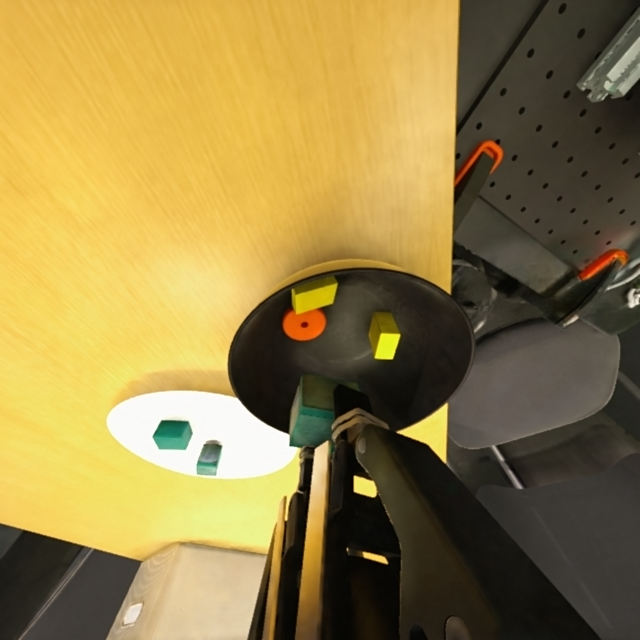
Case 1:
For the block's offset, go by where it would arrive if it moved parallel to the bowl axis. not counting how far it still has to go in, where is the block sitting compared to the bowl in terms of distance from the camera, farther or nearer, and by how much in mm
farther, 3.4 mm
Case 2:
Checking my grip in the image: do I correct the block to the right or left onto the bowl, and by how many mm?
Right, 21.1 mm
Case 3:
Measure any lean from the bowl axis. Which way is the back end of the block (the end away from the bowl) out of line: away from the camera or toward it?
Toward it
